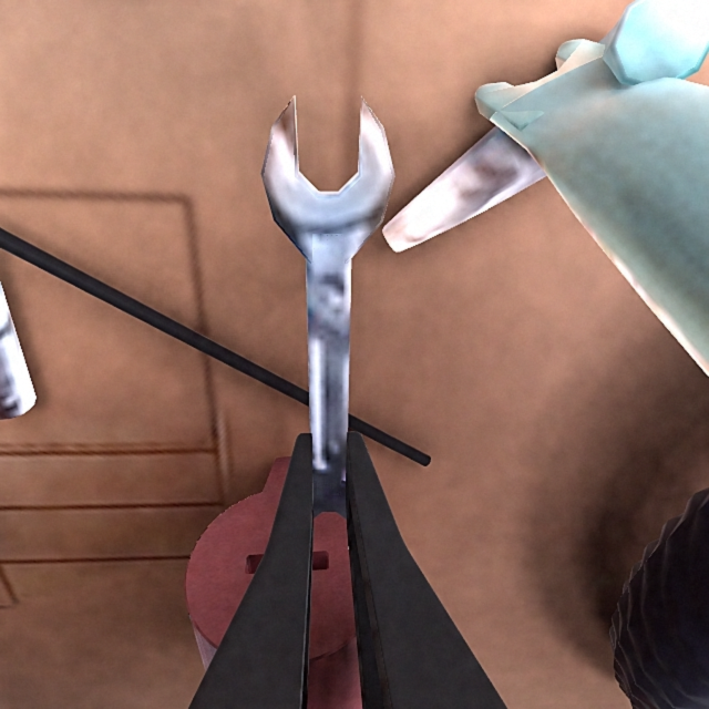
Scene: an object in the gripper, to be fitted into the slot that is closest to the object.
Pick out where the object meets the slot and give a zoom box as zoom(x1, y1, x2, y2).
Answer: zoom(120, 299, 530, 709)
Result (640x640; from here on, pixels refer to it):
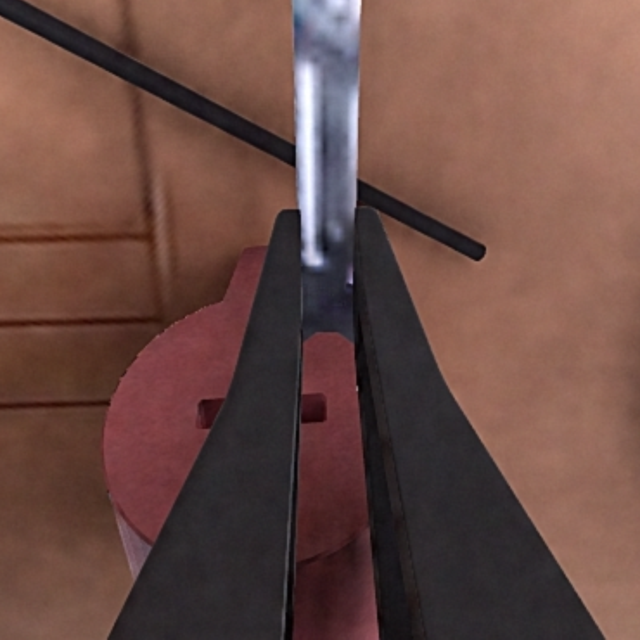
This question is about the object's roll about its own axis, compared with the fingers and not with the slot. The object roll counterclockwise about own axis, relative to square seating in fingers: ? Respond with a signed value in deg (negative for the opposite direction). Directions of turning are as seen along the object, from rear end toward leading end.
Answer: -3
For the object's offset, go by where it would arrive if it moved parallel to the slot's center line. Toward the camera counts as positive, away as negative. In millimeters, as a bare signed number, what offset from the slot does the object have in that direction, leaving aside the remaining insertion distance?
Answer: 4
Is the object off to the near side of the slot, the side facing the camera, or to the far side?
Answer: near
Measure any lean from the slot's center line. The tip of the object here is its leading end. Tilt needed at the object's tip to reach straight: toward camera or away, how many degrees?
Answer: Away, 3°
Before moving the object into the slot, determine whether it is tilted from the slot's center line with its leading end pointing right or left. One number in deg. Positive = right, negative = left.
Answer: -1
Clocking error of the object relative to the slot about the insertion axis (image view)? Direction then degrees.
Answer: CW 2 deg
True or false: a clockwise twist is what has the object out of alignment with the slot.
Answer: True
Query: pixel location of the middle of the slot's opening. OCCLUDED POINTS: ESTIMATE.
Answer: (261, 410)
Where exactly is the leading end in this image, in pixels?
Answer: (327, 383)
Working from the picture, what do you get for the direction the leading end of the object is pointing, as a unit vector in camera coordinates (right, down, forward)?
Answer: [-0.02, 0.86, 0.52]
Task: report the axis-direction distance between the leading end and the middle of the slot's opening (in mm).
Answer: 11 mm
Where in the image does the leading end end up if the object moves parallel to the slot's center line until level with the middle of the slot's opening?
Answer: (328, 422)
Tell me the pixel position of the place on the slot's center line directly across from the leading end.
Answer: (258, 372)
